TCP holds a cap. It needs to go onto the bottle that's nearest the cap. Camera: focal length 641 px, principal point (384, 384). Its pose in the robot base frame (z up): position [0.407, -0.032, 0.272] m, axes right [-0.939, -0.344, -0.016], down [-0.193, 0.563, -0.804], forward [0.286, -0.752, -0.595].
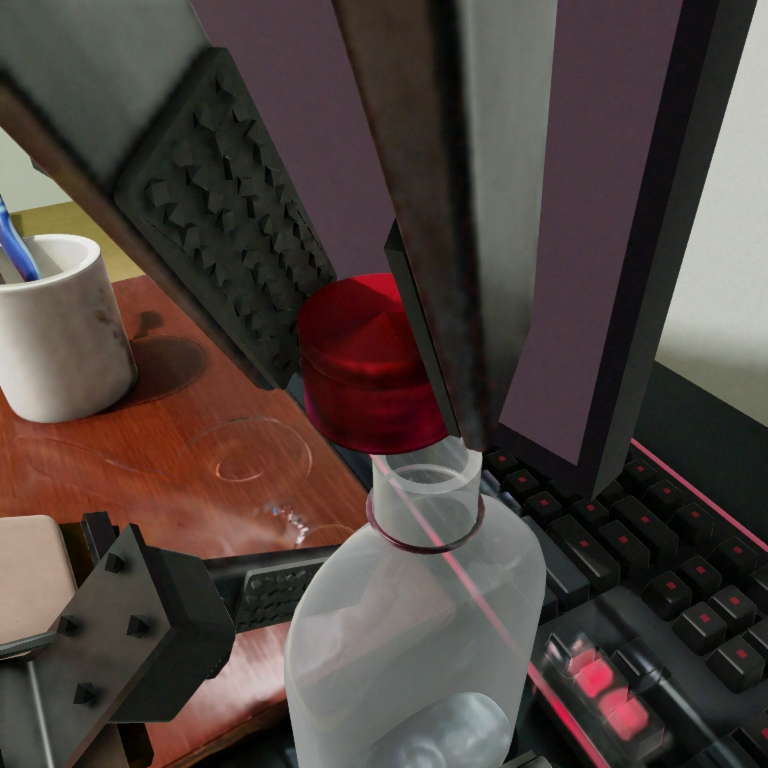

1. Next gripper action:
Shift the cap 8.1 mm to the right and 16.4 mm away from the viewer. Then guide it straight on.
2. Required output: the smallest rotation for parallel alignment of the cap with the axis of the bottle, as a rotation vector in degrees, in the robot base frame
[0, 0, 0]
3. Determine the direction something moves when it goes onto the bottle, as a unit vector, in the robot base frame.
[0.00, 0.00, -1.00]
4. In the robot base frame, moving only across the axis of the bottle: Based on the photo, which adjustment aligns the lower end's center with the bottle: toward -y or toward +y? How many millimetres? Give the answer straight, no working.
-y, 18.1 mm
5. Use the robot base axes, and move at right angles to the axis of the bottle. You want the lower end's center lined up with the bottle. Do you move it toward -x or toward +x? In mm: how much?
-x, 2.6 mm
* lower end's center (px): (387, 397)
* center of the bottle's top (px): (427, 454)
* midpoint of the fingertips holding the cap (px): (389, 352)
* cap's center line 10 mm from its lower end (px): (386, 351)
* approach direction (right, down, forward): [0.02, 0.80, 0.59]
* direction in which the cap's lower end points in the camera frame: [0.02, 0.80, 0.60]
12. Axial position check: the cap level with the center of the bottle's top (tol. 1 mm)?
no
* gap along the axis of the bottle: 28.9 mm
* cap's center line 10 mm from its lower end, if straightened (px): (386, 351)
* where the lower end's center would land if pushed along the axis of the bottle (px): (389, 507)
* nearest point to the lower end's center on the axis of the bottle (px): (430, 348)
